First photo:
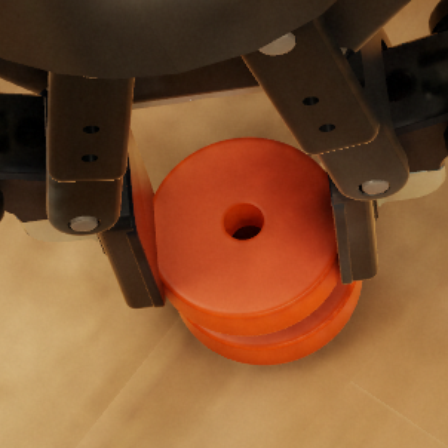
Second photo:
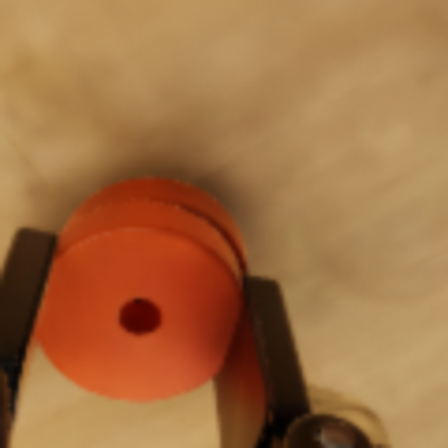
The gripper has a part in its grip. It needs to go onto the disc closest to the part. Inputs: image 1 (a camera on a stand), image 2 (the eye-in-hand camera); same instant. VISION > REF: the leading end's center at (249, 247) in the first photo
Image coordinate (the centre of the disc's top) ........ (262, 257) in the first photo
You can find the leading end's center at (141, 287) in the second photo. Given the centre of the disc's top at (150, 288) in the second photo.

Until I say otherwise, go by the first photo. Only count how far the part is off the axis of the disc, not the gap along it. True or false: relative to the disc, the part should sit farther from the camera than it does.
False
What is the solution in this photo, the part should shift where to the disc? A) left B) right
B
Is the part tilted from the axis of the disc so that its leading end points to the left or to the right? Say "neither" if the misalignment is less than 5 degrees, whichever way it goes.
neither
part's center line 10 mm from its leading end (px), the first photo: (244, 224)
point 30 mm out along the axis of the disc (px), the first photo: (243, 191)
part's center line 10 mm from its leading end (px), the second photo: (139, 320)
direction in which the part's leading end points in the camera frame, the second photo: [-0.04, -0.45, 0.89]
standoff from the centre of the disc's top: 2.5 mm
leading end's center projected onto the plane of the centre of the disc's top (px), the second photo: (142, 280)
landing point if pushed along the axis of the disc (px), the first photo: (251, 252)
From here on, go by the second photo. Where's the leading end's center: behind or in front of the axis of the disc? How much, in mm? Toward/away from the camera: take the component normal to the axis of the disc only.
in front, 1.6 mm
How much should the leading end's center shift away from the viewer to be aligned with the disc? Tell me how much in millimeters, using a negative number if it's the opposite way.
1.6
